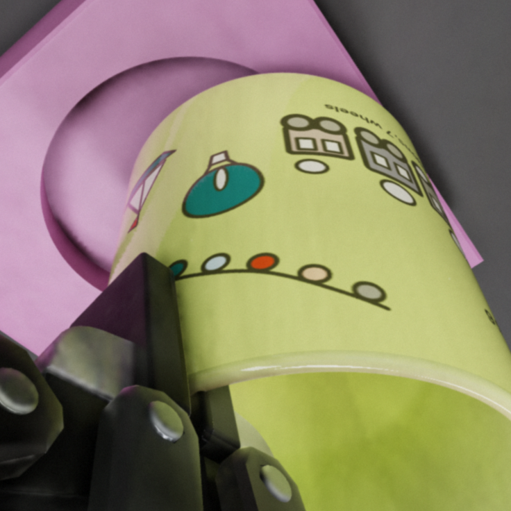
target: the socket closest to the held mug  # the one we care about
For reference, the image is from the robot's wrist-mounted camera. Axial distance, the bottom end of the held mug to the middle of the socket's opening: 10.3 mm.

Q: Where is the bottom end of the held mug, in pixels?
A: (274, 207)

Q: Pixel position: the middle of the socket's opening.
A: (189, 199)

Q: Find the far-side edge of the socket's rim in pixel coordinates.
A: (227, 303)

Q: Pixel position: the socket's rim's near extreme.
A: (139, 64)

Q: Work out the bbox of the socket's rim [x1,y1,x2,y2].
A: [40, 56, 327, 311]

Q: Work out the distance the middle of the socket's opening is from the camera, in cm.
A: 19.5 cm

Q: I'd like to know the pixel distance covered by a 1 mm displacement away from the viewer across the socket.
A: 2.9

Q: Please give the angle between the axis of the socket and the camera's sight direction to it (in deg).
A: 30°

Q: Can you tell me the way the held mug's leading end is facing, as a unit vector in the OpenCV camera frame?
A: [-0.02, -0.64, 0.77]

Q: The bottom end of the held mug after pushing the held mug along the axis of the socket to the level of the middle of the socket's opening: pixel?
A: (267, 190)

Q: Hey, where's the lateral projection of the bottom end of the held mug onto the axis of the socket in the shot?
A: (192, 217)

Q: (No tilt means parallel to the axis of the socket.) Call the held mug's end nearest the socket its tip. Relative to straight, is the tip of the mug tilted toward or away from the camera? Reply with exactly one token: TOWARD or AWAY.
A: TOWARD

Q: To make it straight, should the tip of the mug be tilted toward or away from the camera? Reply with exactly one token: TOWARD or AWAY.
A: AWAY

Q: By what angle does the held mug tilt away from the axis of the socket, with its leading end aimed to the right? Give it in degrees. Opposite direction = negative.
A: 9

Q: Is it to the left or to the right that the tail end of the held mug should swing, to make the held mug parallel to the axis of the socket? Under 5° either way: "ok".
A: Right
